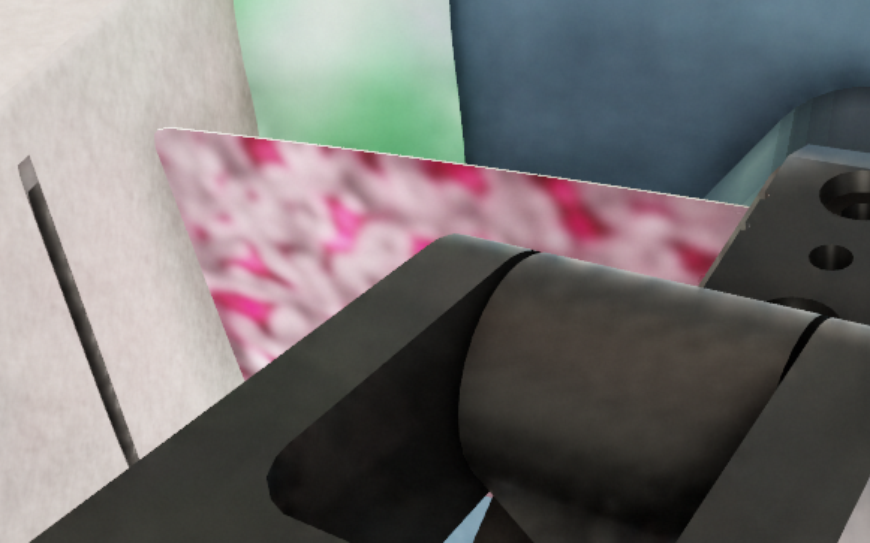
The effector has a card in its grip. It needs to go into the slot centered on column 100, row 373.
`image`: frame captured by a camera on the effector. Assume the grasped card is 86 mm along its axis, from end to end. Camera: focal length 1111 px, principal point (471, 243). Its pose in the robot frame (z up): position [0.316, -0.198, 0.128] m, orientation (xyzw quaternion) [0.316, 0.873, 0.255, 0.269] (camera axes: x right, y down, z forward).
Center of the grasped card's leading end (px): (213, 299)
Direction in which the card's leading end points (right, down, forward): [-0.89, -0.16, 0.42]
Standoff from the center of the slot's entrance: 5.4 mm
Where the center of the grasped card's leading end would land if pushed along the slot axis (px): (179, 292)
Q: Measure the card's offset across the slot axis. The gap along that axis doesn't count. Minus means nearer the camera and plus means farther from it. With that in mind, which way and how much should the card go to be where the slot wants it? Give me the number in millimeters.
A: -14.2 mm
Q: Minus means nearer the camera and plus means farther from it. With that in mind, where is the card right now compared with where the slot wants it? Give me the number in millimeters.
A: +14.2 mm
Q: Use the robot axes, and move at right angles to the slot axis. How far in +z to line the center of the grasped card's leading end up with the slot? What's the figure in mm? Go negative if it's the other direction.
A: 18.7
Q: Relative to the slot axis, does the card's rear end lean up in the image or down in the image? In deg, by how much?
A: Down, 1°
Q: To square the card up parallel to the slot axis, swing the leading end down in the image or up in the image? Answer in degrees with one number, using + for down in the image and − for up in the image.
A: 1
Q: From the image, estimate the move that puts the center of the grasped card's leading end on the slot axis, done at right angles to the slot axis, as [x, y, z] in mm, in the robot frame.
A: [-1.8, -1.9, 18.7]
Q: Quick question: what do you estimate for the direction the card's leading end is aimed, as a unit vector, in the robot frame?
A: [0.79, -0.60, -0.13]
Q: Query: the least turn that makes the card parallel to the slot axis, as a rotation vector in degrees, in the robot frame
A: [-5, -5, -6]
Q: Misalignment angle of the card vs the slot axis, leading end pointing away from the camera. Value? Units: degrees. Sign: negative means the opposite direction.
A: 10
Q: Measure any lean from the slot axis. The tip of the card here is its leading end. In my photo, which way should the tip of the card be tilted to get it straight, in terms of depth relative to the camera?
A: Toward the camera
